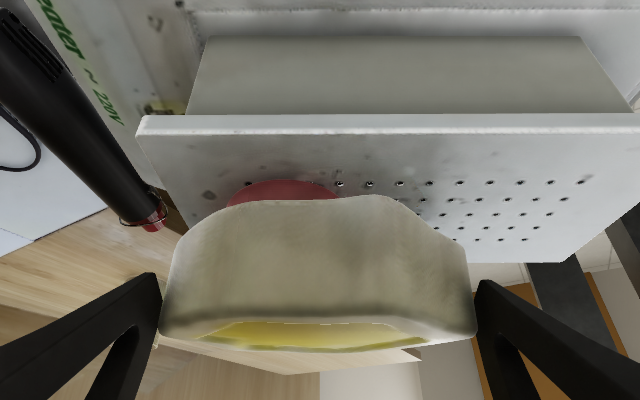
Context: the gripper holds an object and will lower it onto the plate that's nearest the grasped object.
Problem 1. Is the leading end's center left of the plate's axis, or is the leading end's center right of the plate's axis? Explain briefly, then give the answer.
Leading end at (318, 251), plate at (403, 215)
Gap along the axis ≈ 15.1 mm
Pushed straight on, it lands at (318, 214)
Its miss has a component of 84.4 px left
Scale that way ≈ 2.7 px/mm
Offset = 84.4 / 2.7 = 31.3 mm
=> left

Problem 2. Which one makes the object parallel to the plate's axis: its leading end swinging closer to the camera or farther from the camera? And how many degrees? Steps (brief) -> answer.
If it were straight, the object would be seen about 64° from end-on
It's seen about 70° from end-on
Its rear end leans 70 - 64 = 6° farther from the camera, so its leading end points closer to the camera
=> farther, 6 degrees

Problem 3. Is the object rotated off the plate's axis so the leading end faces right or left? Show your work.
Leading end at (318, 251)
20 mm back along its center line: (317, 310)
If it were straight, that would be at (318, 308)
The difference has a component of 1.9 px left
At about 3.1 px/mm, that's 1.9 / 3.1 = 0.6 mm
Its rear end leans asin(0.6 / 20) = 2° that way, so its leading end points right
=> right

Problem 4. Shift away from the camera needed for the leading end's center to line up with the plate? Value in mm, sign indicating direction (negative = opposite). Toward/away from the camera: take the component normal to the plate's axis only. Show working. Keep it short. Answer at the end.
Leading end at (318, 251), plate at (403, 215)
Gap along the axis ≈ 15.1 mm
Pushed straight on, it lands at (318, 214)
Its miss has a component of 7.3 px closer to the camera
Scale that way ≈ 1.42 px/mm
Offset = 7.3 / 1.42 = 5.1 mm
=> 5.1
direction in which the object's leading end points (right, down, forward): [0.01, -0.88, 0.47]
